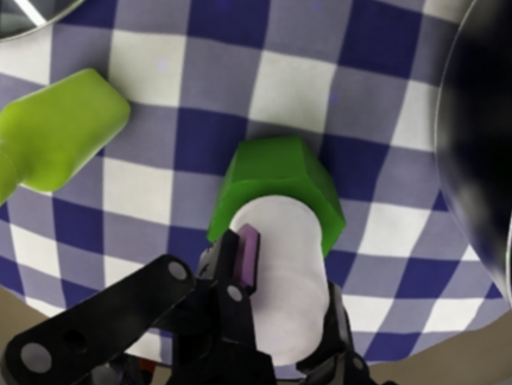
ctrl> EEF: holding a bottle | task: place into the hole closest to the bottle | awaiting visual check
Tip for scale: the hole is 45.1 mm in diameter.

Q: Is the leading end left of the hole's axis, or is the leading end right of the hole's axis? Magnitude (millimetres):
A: left, 0.4 mm
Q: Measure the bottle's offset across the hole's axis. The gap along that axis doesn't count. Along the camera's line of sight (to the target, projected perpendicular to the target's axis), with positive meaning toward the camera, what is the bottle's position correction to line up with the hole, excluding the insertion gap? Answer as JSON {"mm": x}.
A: {"mm": -2.1}
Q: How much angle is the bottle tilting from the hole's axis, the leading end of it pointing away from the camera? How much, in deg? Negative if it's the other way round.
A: 4.2
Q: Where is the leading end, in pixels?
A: (274, 236)
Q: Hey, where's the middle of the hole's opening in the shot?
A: (275, 232)
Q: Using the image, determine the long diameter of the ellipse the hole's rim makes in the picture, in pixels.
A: 91 px
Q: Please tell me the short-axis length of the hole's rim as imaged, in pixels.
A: 73 px
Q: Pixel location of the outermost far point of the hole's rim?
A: (275, 267)
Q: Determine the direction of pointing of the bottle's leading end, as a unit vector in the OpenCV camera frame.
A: [0.01, -0.18, 0.98]
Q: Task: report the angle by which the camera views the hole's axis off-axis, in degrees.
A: 34.6°
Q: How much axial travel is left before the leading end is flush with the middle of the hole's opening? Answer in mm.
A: 6.1 mm
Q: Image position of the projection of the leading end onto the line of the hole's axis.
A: (275, 239)
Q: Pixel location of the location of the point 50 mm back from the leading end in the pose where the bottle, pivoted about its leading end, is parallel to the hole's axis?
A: (275, 310)
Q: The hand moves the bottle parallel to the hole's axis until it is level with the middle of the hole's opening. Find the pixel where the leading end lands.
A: (274, 229)
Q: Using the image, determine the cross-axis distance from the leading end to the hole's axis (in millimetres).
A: 2.2 mm
